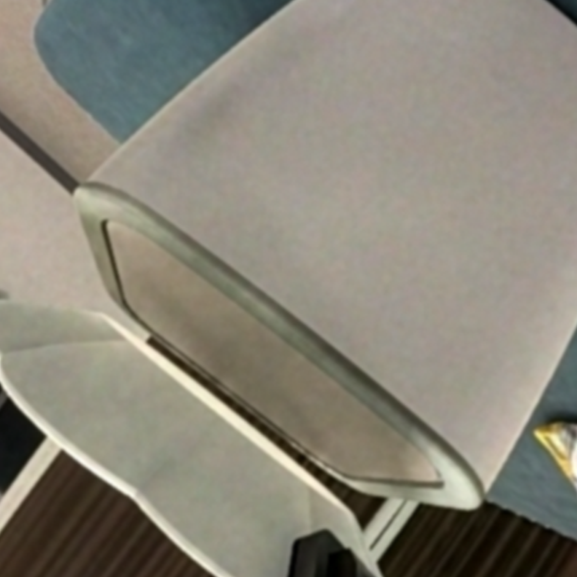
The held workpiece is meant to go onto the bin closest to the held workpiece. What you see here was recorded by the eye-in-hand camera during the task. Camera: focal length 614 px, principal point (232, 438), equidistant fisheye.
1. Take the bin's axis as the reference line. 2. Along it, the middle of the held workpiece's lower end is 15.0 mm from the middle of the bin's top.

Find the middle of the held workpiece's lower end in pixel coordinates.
(227, 412)
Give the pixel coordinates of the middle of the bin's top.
(252, 376)
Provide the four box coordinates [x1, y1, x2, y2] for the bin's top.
[54, 157, 517, 519]
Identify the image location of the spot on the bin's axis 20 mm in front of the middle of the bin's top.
(215, 425)
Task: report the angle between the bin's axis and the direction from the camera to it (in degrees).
79°
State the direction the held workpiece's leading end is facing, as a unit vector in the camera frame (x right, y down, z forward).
[0.63, -0.78, -0.06]
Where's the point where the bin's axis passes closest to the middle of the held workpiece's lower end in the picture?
(224, 412)
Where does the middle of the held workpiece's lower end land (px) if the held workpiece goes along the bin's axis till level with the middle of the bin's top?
(256, 375)
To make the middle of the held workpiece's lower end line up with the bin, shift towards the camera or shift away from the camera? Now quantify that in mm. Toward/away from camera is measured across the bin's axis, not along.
Unclear from this view: somewhere between 3 mm away and 15 mm away. I'd look again from closer, or from another side.
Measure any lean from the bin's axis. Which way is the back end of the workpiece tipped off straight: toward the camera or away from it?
The back end is tipped away from the camera.
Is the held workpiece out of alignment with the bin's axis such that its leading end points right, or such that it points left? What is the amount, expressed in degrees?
Right, 1°
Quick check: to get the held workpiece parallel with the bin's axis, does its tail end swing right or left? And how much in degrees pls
Right, 1°
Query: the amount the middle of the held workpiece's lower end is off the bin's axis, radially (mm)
6 mm
